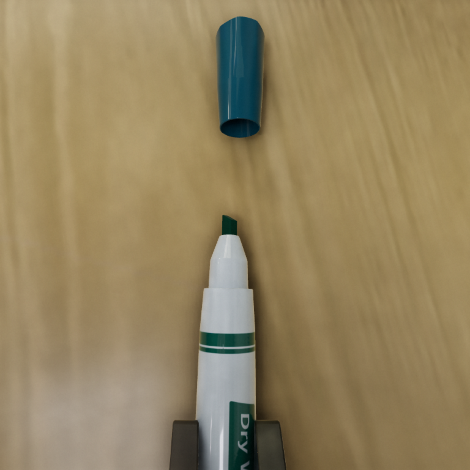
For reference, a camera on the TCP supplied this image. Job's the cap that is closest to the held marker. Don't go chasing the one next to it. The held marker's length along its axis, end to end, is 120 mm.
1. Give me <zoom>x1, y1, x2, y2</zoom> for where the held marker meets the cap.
<zoom>110, 70, 340, 300</zoom>
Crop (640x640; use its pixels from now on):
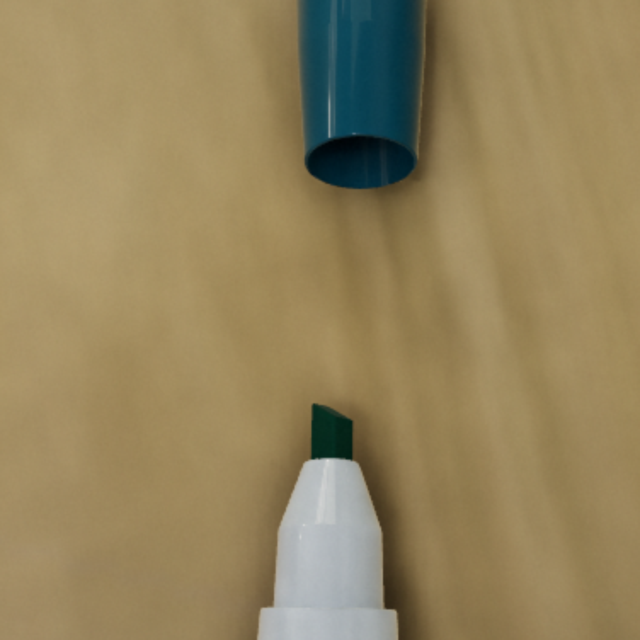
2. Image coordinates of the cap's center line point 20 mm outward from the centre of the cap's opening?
[360, 321]
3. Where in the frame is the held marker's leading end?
[327, 402]
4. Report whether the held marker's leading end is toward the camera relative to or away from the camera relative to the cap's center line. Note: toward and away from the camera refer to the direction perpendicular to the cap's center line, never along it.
Away
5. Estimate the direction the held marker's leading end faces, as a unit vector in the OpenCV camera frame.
[0.02, -0.98, 0.19]
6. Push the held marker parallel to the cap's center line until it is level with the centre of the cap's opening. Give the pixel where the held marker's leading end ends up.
[329, 176]
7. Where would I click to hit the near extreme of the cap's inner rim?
[361, 136]
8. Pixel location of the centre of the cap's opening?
[360, 163]
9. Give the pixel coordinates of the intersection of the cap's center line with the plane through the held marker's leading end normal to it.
[360, 396]
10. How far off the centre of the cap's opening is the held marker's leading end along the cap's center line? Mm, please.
29 mm
